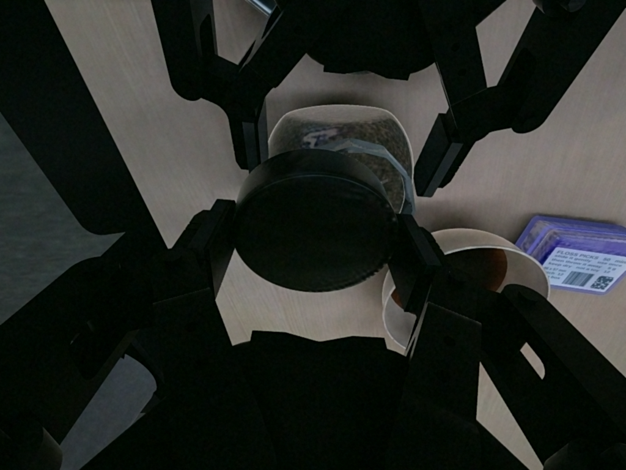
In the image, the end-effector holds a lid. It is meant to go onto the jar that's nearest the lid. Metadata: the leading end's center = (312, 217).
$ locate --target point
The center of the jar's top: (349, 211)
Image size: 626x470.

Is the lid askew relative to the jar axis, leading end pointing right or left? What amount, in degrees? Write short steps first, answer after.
Leading end at (312, 217)
10 mm back along its center line: (312, 233)
If it were straight, that would be at (311, 229)
The difference has a component of 0.2 px left
At about 2.36 px/mm, that's 0.2 / 2.36 = 0.1 mm
Its back end leans asin(0.1 / 10) = 1° that way, so its leading end points right
So: Right, 1°
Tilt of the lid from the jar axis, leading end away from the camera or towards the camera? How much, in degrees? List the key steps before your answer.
Leading end at (312, 217)
10 mm back along its center line: (312, 233)
If it were straight, that would be at (311, 229)
The difference has a component of 3.4 px away from the camera
At about 2.0 px/mm, that's 3.4 / 2.0 = 1.7 mm
Its back end leans asin(1.7 / 10) = 10° that way, so its leading end points towards the camera
So: Towards, 10°
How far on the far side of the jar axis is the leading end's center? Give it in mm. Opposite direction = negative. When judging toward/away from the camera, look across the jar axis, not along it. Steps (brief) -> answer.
Leading end at (312, 217), jar at (349, 211)
Gap along the axis ≈ 7.8 mm
Pushed straight on, it lands at (312, 209)
Its miss has a component of 4.6 px towards the camera
Scale that way ≈ 1.87 px/mm
Offset = 4.6 / 1.87 = 2.5 mm
So: -2.5
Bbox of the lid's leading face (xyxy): [236, 148, 388, 266]
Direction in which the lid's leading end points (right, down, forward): [0.02, -0.68, 0.73]
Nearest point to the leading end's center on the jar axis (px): (351, 220)
